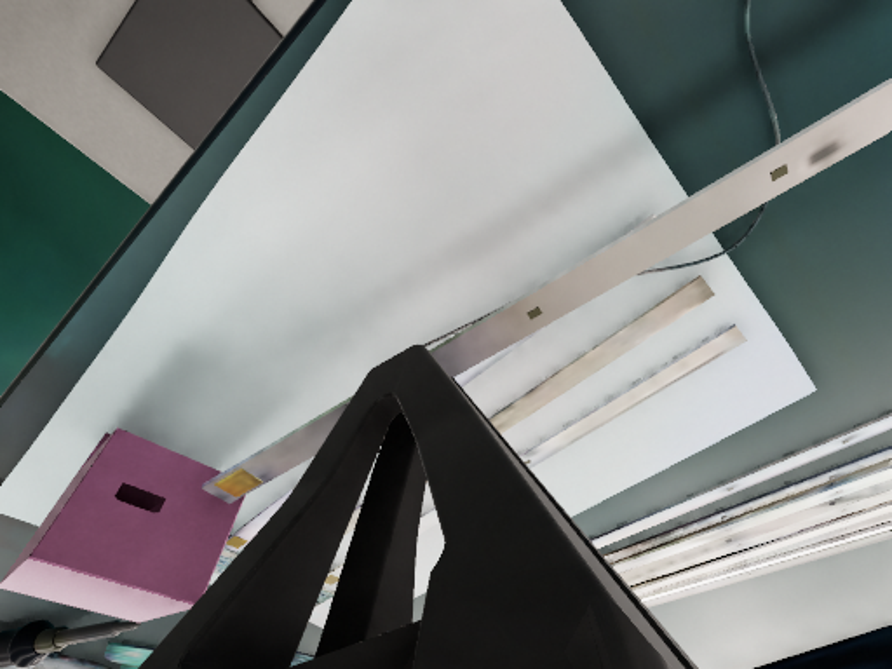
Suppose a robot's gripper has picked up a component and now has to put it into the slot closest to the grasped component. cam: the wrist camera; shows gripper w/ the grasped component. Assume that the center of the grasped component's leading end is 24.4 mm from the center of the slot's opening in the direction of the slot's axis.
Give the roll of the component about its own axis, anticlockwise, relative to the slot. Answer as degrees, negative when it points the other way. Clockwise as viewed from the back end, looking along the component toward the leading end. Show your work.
Across its leading end, its midline runs from (201, 486) to (230, 501)
Matched to the slot, that would run from (201, 486) to (230, 501)
So it's rolled about 0°
Answer: 0
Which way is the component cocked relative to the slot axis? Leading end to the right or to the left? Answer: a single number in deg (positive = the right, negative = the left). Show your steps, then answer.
Leading end at (216, 494)
50 mm back along its center line: (369, 405)
If it were straight, that would be at (319, 432)
The difference has a component of 54.8 px to the right
At about 4.21 px/mm, that's 54.8 / 4.21 = 13.0 mm
Its back end leans asin(13.0 / 50) = 15° that way, so its leading end points to the left
Answer: -15
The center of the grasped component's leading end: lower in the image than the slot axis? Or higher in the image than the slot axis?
Lower
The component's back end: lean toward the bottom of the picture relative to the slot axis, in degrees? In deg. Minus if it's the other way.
-14
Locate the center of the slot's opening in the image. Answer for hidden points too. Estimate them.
(140, 498)
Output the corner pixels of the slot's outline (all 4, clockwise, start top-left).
(123, 482), (166, 498), (158, 514), (113, 498)
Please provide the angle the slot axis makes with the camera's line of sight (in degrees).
18
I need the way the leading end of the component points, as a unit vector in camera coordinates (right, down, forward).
[-0.83, 0.49, 0.25]
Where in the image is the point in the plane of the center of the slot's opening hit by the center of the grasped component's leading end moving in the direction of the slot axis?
(181, 514)
